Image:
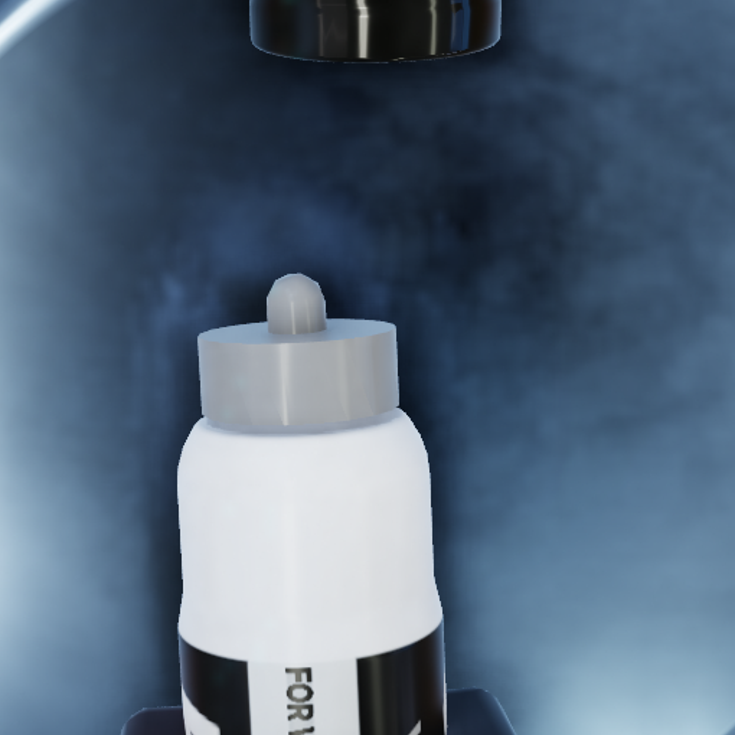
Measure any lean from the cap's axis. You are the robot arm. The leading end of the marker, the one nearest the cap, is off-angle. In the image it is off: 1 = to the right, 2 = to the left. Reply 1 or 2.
2
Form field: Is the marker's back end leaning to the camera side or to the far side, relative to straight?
The back end leans 14.6° to the camera side.
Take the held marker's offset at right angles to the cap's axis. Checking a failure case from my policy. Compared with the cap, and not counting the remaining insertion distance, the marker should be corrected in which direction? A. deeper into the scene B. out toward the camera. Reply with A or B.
A
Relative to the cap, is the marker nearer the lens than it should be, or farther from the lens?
Nearer
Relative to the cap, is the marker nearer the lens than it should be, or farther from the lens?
Nearer
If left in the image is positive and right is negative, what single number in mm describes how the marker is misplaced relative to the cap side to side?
+5.4 mm
